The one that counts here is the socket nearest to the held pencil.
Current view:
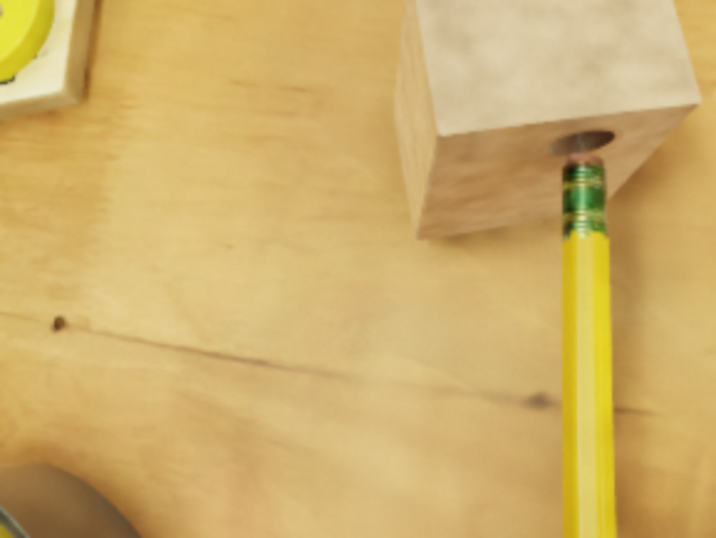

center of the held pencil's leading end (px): (584, 154)
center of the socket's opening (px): (580, 143)
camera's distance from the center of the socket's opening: 15.7 cm
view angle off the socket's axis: 72 degrees
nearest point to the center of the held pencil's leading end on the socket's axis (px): (582, 148)
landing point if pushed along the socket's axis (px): (583, 149)

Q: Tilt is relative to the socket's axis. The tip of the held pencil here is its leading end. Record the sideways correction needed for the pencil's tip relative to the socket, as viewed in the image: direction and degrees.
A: Left, 12°

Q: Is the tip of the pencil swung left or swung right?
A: It's swung right.

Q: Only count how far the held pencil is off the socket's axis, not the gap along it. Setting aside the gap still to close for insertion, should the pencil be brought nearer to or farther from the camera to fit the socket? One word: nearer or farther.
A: nearer

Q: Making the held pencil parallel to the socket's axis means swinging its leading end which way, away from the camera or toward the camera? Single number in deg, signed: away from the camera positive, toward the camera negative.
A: -14

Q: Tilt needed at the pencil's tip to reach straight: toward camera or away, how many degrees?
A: Toward, 14°
